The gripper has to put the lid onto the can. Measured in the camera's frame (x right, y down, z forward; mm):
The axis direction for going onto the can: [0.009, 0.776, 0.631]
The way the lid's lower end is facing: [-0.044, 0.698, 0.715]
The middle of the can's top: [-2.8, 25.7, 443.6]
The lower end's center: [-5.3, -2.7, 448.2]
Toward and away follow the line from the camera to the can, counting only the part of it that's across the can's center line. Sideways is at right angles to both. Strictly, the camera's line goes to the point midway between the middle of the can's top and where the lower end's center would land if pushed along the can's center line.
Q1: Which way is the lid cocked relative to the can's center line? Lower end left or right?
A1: Left
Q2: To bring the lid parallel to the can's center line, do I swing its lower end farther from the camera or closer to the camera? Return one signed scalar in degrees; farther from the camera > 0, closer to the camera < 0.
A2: -7
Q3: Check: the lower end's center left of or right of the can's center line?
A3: Left
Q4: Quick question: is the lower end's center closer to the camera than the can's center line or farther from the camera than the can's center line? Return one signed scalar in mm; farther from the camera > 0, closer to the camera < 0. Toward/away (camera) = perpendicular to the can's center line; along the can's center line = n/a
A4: 21.5
